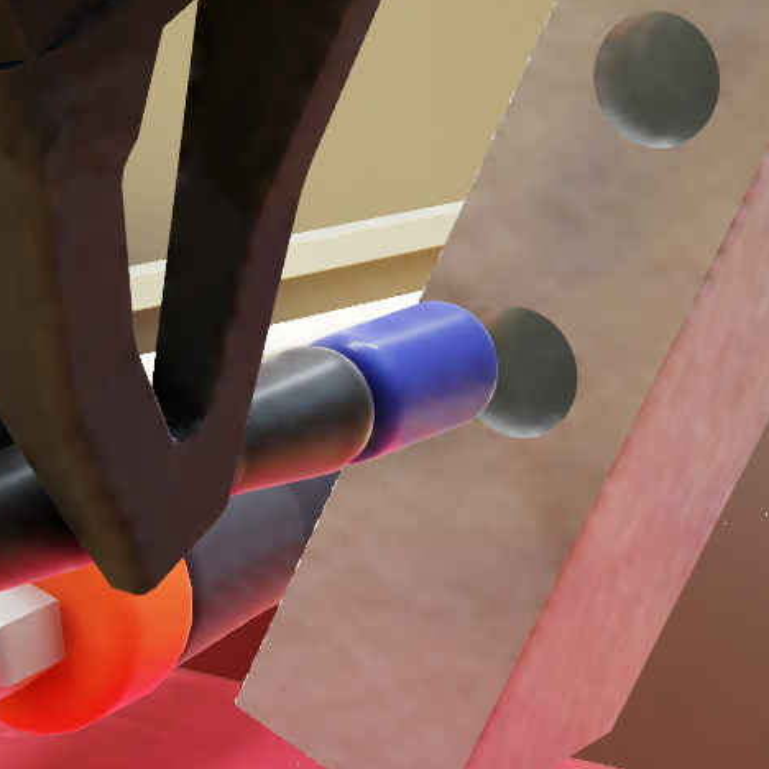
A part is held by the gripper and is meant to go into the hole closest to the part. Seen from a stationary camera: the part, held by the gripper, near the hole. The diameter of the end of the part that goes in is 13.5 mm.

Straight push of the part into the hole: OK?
Not yet. Shift the part 0.0037 m down in the image and 0.0005 m toward the camera. Then guide it straight in.
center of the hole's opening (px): [517, 372]
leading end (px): [447, 361]
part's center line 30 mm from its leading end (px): [301, 414]
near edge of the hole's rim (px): [572, 351]
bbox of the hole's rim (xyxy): [458, 306, 577, 438]
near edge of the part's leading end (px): [499, 342]
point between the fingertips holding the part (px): [105, 535]
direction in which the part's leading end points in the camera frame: [0.48, -0.15, 0.86]
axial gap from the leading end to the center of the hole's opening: 0.0126 m
